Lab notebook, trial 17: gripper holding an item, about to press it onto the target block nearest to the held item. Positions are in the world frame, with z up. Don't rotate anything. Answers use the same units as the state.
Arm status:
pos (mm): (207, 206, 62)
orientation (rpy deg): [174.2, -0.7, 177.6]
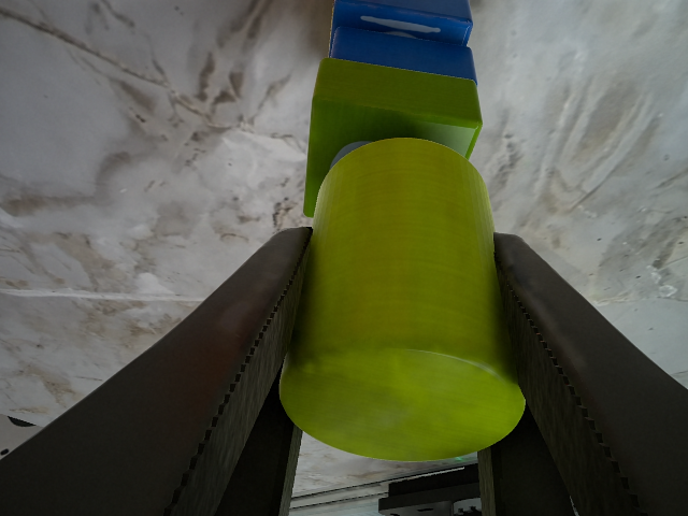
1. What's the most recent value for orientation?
[174.2, -0.7, 177.6]
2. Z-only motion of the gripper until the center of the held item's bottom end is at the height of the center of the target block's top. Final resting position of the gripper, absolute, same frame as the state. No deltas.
(207, 206, 52)
